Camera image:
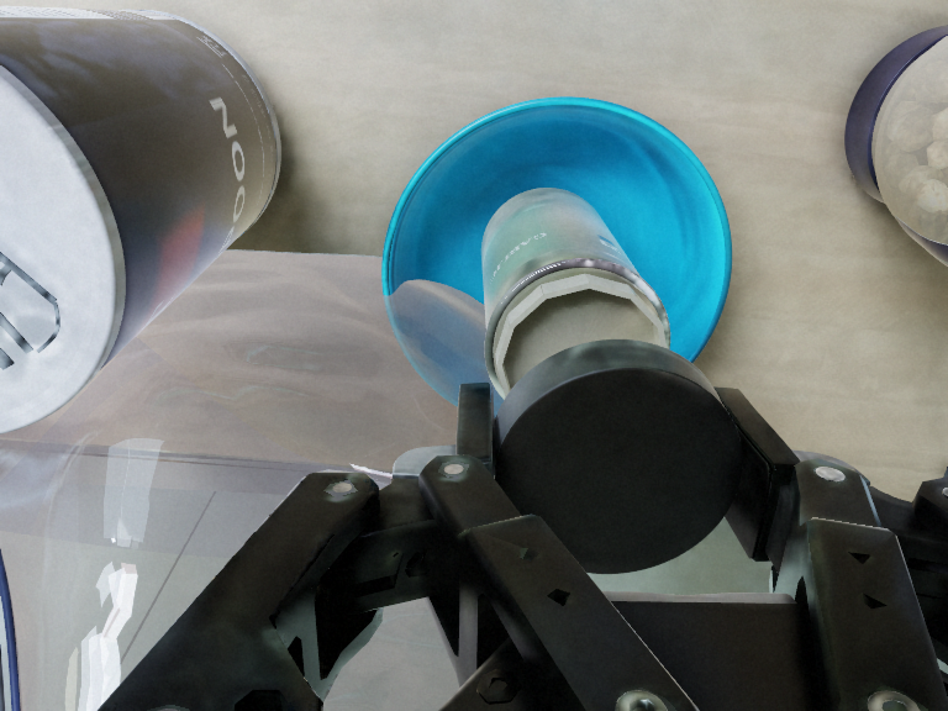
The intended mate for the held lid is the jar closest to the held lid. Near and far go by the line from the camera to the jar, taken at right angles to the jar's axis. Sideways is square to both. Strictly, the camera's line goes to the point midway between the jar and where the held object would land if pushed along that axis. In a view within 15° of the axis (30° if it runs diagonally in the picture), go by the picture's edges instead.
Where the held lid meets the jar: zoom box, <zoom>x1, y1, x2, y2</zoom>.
<zoom>360, 120, 820, 580</zoom>
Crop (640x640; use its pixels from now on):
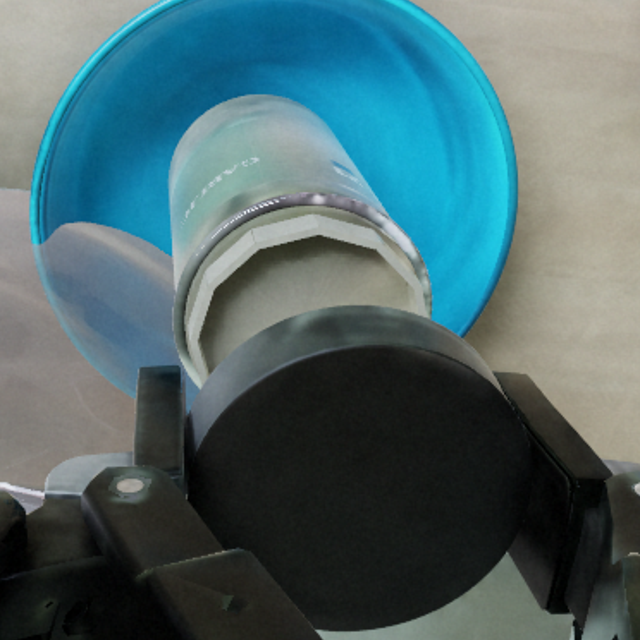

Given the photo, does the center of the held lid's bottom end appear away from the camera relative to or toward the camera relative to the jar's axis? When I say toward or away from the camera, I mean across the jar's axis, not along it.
Away

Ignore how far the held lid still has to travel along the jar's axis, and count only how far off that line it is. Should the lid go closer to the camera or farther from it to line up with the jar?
Closer
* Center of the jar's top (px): (310, 341)
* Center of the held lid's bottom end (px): (343, 452)
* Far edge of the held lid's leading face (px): (385, 574)
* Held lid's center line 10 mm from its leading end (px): (356, 489)
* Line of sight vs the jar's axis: 27°
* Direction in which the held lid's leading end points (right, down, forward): [-0.01, -0.43, 0.90]

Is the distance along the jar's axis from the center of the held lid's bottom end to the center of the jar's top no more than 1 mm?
No
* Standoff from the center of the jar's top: 33.9 mm
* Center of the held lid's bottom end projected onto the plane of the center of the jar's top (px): (310, 354)
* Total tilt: 0°
